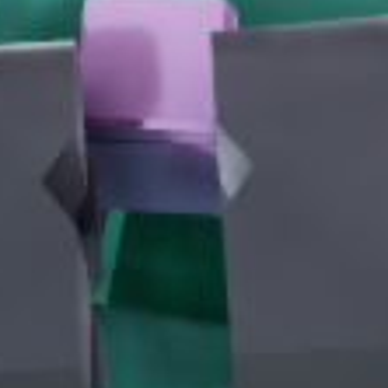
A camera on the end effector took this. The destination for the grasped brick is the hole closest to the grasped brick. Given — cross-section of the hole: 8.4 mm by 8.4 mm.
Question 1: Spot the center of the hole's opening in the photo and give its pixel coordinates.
[178, 242]
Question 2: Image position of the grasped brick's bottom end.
[165, 144]
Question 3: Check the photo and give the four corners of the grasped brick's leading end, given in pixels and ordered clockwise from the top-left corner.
[100, 74], [241, 81], [233, 217], [87, 209]
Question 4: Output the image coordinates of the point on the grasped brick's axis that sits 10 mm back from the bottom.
[154, 67]
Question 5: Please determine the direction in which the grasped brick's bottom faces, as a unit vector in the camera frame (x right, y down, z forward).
[0.08, 0.54, 0.84]
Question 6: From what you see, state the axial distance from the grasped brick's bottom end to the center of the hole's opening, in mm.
7.0
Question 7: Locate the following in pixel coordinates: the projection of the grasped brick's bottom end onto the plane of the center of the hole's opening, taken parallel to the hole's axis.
[172, 190]
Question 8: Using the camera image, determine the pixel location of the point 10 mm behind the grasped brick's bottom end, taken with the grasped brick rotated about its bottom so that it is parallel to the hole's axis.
[154, 70]
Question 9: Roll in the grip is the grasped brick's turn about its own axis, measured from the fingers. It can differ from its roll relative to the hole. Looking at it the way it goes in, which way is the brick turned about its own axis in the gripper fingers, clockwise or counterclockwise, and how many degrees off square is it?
7° clockwise
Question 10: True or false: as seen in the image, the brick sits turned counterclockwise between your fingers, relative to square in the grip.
False
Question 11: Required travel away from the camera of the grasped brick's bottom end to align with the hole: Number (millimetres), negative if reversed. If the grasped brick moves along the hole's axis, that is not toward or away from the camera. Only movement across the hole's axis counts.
-3.0
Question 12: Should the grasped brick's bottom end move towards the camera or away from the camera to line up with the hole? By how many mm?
3.0 mm towards
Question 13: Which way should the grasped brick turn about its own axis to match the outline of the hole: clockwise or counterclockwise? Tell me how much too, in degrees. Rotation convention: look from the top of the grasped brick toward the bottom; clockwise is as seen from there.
7° clockwise
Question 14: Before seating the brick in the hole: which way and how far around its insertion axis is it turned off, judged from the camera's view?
counterclockwise 7°
